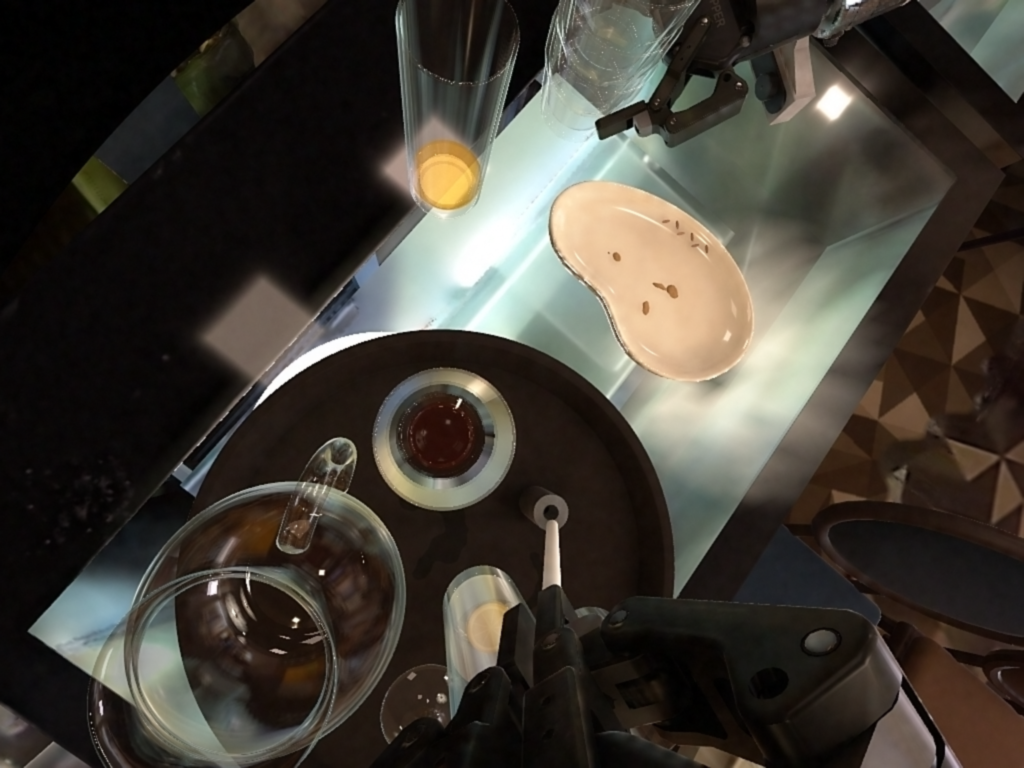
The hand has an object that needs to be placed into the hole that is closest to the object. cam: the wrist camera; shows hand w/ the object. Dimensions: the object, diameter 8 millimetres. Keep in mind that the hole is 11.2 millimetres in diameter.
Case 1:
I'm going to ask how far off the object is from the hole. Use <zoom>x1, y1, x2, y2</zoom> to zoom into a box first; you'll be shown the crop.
<zoom>500, 470, 600, 570</zoom>
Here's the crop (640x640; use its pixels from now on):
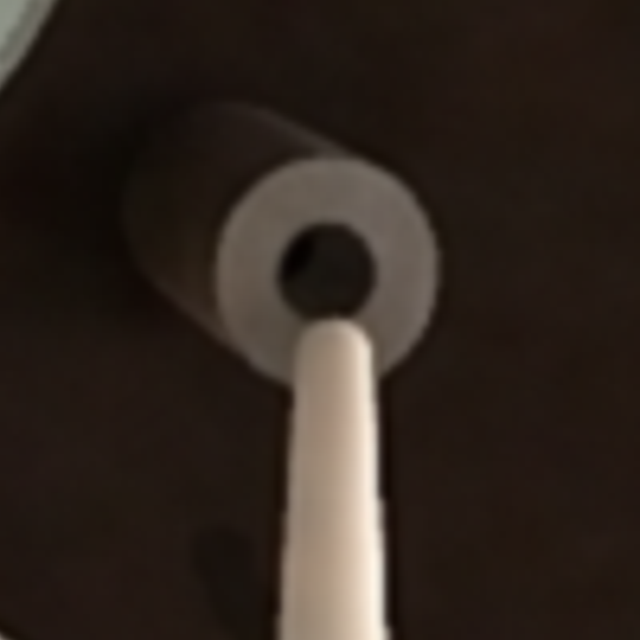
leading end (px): (333, 356)
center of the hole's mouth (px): (327, 273)
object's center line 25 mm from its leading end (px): (333, 407)
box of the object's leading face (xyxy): [297, 319, 370, 393]
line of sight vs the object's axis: 11°
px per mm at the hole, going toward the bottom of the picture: 9.4
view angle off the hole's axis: 18°
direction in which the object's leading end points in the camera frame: [0.08, 0.08, 0.99]
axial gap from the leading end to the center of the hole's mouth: 3.2 mm
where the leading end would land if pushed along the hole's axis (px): (325, 350)
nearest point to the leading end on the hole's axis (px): (334, 278)
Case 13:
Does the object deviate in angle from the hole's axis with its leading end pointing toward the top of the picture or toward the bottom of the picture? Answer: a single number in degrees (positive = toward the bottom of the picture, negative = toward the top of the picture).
0
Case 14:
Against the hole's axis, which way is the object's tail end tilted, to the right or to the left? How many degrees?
15° left
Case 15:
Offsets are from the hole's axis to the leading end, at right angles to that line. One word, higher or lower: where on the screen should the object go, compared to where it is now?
higher
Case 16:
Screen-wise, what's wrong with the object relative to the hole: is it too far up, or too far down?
It's too far down on the screen.
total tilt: 15°
